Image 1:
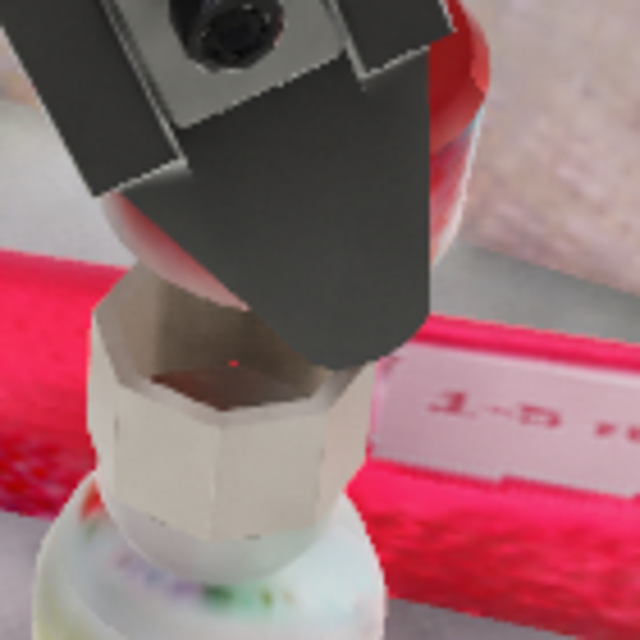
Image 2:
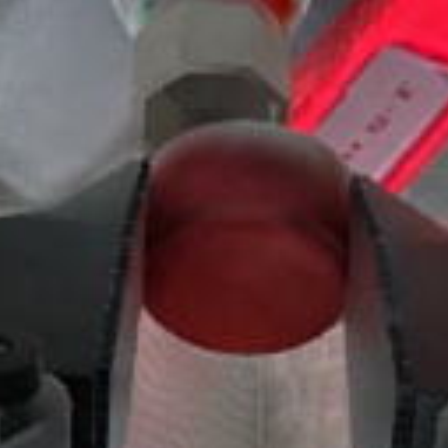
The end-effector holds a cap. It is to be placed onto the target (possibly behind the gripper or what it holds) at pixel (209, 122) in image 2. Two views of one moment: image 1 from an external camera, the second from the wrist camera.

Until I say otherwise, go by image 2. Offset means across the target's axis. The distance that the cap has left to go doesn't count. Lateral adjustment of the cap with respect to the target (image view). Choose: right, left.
Left

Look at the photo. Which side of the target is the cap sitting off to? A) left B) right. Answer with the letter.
B

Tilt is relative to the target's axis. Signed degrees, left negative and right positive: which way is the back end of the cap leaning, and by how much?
-4°

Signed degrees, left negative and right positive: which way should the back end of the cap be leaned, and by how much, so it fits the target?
+4°

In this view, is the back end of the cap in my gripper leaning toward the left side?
Yes

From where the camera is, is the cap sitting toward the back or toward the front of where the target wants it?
back

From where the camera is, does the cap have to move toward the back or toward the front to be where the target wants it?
front

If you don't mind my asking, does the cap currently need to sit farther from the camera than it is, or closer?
closer
